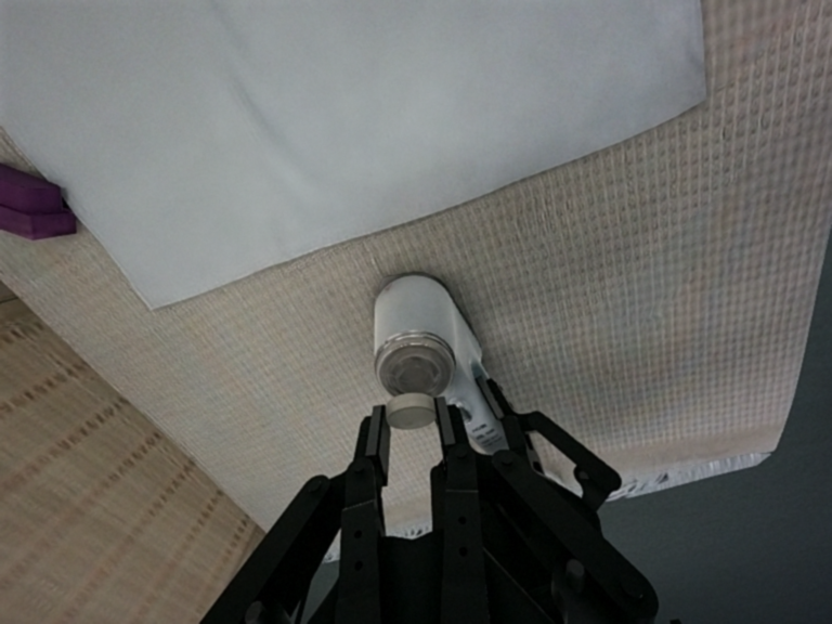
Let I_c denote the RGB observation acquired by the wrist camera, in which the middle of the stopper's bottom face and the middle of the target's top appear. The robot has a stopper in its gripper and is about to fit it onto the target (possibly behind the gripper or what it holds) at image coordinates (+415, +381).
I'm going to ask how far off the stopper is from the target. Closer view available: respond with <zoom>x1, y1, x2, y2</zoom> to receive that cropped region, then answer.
<zoom>340, 330, 460, 450</zoom>
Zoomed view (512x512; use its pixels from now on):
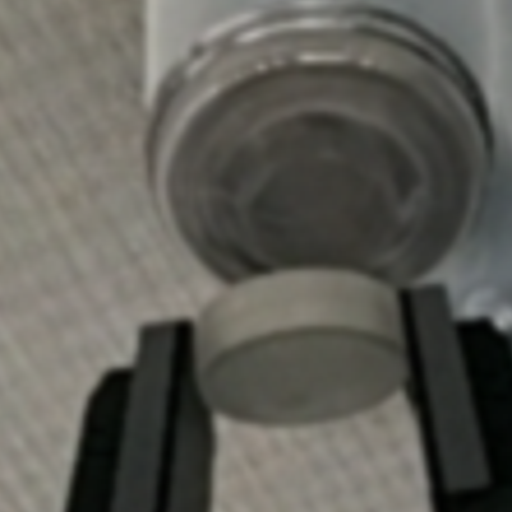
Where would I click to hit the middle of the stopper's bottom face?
(299, 324)
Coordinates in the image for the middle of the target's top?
(319, 218)
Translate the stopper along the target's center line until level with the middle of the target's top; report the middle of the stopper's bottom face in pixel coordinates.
(301, 264)
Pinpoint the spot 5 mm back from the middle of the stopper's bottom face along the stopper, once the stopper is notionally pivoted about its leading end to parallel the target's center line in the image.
(299, 351)
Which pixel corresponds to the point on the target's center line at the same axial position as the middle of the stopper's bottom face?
(319, 277)
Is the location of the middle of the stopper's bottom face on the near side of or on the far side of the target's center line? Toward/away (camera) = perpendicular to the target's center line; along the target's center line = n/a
Far side
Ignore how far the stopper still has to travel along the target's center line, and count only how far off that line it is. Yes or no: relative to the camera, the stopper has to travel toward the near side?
Yes
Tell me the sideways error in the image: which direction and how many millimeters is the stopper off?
Left, 2.6 mm
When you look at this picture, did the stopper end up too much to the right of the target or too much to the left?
left
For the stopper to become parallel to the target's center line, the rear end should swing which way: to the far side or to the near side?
Near side
